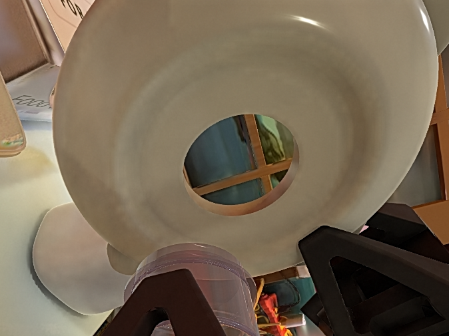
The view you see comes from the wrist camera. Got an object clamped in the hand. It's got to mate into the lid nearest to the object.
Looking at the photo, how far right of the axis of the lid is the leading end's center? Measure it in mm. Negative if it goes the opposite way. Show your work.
Leading end at (189, 281), lid at (243, 180)
Gap along the axis ≈ 27.8 mm
Pushed straight in, it lands at (186, 230)
Its miss has a component of 64.1 px left
Scale that way ≈ 2.52 px/mm
Offset = 64.1 / 2.52 = 25.4 mm
Answer: -25.4
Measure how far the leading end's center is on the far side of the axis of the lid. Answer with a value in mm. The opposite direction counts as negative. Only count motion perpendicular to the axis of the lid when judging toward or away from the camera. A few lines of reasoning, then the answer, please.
Leading end at (189, 281), lid at (243, 180)
Gap along the axis ≈ 27.8 mm
Pushed straight in, it lands at (186, 230)
Its miss has a component of 38.1 px away from the camera
Scale that way ≈ 1.95 px/mm
Offset = 38.1 / 1.95 = 19.5 mm
Answer: +19.5
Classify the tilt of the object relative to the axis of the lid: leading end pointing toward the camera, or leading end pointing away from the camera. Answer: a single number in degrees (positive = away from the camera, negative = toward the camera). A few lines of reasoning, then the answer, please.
If it were straight, the object would be seen about 52° from end-on
It's seen about 51° from end-on
Its back end leans 52 - 51 = 1° toward the camera, so its leading end points away from the camera
Answer: +1
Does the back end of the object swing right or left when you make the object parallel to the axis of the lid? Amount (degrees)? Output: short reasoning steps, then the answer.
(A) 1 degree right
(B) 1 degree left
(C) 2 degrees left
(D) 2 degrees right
Leading end at (189, 281)
10 mm back along its center line: (190, 304)
If it were straight, that would be at (191, 304)
The difference has a component of 0.8 px left
At about 2.87 px/mm, that's 0.8 / 2.87 = 0.3 mm
Its back end leans asin(0.3 / 10) = 2° that way, so its leading end points right
Answer: D
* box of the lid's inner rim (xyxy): [119, 39, 373, 261]
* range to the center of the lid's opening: 12.7 cm
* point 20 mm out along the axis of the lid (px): (253, 215)
